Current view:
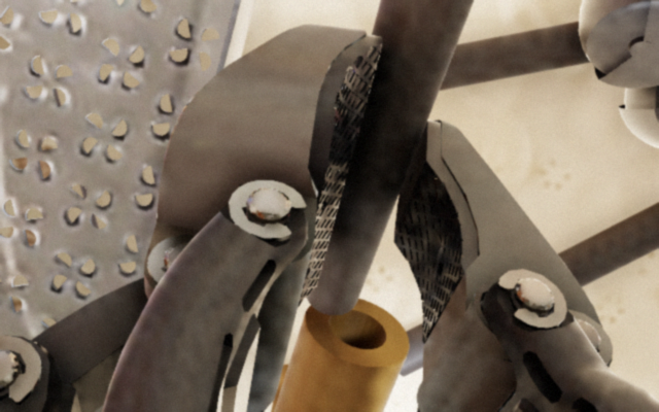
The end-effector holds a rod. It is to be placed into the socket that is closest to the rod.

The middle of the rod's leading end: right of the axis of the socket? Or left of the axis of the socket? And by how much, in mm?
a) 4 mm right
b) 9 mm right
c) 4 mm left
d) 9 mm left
d

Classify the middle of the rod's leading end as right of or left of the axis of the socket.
left

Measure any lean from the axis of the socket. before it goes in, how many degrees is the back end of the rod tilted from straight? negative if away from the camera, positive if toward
+22°
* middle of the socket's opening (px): (357, 328)
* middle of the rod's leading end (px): (331, 292)
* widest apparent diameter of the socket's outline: 60 px
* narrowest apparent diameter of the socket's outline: 35 px
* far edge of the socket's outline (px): (362, 312)
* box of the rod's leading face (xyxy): [304, 270, 358, 316]
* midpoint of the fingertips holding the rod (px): (379, 125)
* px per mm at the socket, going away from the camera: 2.3
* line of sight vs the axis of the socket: 55 deg
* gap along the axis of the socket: 8 mm
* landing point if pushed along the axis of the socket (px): (323, 317)
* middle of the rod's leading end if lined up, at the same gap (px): (366, 304)
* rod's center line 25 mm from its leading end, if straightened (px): (359, 208)
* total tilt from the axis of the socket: 22 deg
